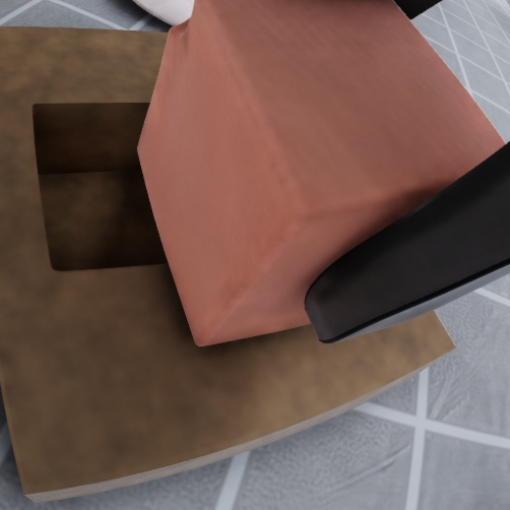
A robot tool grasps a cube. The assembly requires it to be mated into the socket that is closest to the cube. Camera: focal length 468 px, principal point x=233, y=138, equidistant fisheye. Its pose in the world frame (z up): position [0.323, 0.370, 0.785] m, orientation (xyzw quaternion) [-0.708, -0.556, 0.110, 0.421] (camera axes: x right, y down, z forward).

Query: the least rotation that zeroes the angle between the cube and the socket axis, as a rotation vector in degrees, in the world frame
[-2, -6, 0]
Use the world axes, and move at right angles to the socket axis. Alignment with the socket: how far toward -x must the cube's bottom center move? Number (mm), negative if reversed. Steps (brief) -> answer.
Move to the right ≈ -22.5 mm, along [0.59, 0.81, 0.00]
Move away from the viewer ≈ 5.2 mm, along [-0.81, 0.59, 0.00]
x: -22.5 × 0.59 + 5.2 × -0.81 = -17.5 mm
So: 17.5
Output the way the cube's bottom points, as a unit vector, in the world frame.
[-0.10, 0.04, -0.99]
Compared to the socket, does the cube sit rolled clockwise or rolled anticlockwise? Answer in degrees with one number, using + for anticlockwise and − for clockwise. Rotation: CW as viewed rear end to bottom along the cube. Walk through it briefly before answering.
Across its bottom, its midline runs from x=228, y=143 to x=303, y=327
Matched to the socket, that would run from x=227, y=143 to x=304, y=327
So it's rolled about 1° clockwise
So: -1
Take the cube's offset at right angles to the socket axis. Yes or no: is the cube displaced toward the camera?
Yes
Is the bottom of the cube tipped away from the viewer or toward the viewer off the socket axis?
Away
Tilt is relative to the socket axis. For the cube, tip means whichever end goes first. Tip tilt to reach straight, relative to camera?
6° toward the camera.
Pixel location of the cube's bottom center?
x=262, y=227
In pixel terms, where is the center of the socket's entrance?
x=143, y=172
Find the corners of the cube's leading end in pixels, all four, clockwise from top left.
x=135, y=148, x=306, y=138, x=387, y=299, x=194, y=355
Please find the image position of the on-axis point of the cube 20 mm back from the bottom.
x=314, y=151
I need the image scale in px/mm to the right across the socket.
5.5
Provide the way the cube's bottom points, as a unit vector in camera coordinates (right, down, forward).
[-0.31, 0.65, 0.70]
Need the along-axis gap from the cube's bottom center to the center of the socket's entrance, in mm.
4.3 mm
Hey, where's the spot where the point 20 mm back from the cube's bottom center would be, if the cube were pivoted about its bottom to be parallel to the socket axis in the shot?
x=313, y=140
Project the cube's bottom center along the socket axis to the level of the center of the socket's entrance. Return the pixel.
x=253, y=241
